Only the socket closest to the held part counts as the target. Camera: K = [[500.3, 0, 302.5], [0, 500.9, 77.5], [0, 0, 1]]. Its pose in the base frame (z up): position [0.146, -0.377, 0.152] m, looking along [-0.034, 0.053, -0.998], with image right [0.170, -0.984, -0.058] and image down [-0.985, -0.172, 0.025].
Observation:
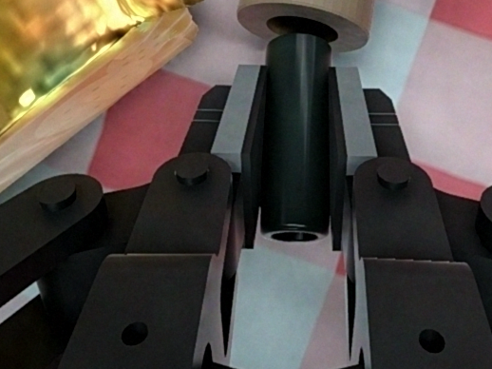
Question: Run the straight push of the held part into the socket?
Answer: No. Tilt the held part's back end 8° left and 15° away from the camera, pivoting on its leading end. Then push it straight in.

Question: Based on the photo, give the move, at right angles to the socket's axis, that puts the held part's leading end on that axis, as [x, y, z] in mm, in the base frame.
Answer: [0.1, 0.1, 0.2]

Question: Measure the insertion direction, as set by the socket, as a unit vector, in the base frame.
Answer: [0.96, 0.00, -0.27]

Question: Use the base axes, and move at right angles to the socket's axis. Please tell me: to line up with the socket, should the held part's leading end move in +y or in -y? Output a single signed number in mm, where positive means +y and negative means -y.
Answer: 0

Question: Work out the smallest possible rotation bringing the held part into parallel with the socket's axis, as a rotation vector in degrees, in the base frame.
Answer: [-3, -14, -9]

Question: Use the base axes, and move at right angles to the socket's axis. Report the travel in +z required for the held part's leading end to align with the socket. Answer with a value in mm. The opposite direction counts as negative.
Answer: 0

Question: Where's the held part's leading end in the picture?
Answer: [298, 50]

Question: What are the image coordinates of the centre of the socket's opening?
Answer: [302, 30]

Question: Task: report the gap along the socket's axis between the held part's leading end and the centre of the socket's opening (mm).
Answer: 5 mm

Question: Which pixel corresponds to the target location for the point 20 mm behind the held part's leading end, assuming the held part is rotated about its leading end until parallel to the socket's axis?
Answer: [283, 131]

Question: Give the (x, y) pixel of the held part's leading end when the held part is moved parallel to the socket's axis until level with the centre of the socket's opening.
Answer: [302, 30]
